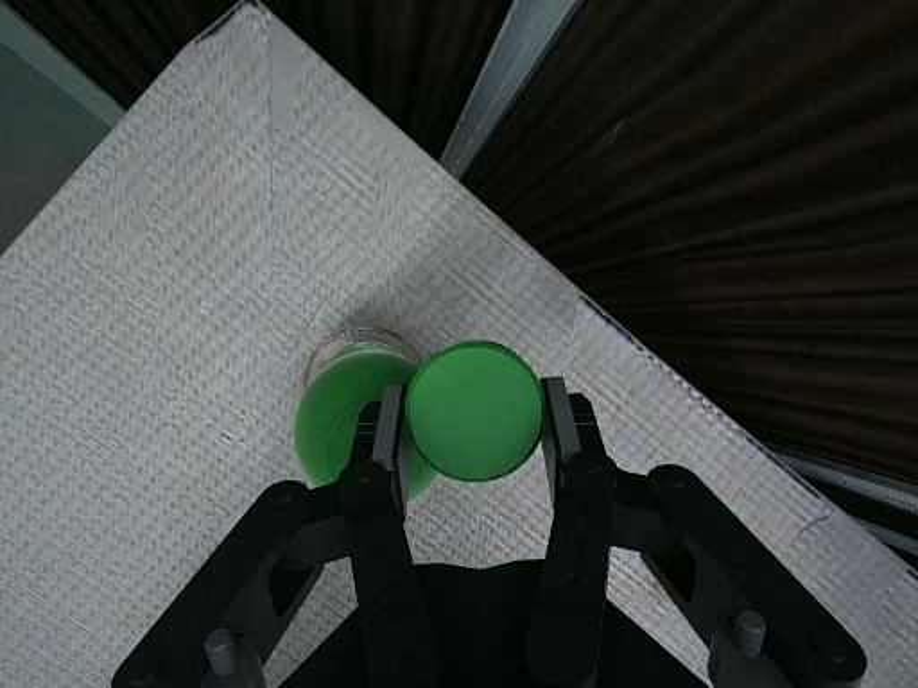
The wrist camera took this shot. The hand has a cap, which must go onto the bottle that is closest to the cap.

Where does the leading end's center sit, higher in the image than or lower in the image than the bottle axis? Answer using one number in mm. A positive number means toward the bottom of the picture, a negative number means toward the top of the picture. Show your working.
Leading end at (475, 404), bottle at (377, 455)
Gap along the axis ≈ 26.3 mm
Pushed straight on, it lands at (462, 395)
Its miss has a component of 58.3 px toward the top of the picture
Scale that way ≈ 2.93 px/mm
Offset = 58.3 / 2.93 = 19.9 mm
Answer: -19.9
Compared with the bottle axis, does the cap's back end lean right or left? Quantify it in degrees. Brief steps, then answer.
Leading end at (475, 404)
10 mm back along its center line: (475, 409)
If it were straight, that would be at (481, 409)
The difference has a component of 5.6 px left
At about 3.4 px/mm, that's 5.6 / 3.4 = 1.6 mm
Its back end leans asin(1.6 / 10) = 9° that way, so its leading end points right
Answer: 9° left
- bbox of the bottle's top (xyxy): [327, 406, 425, 504]
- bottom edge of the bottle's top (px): (377, 504)
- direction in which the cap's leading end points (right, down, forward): [0.02, -0.05, 1.00]
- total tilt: 10°
